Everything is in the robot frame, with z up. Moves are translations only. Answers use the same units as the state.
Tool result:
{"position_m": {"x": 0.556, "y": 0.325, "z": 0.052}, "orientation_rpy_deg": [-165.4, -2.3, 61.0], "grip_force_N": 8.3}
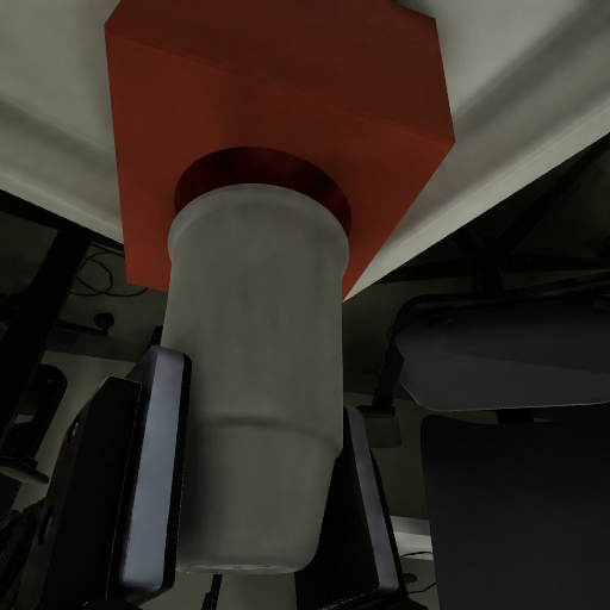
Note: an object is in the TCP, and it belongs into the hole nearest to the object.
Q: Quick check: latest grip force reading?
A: 8.3 N
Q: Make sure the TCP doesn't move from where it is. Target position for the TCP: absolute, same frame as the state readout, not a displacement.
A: {"x": 0.556, "y": 0.325, "z": 0.052}
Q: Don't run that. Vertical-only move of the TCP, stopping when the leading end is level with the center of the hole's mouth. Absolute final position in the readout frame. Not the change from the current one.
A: {"x": 0.556, "y": 0.325, "z": 0.043}
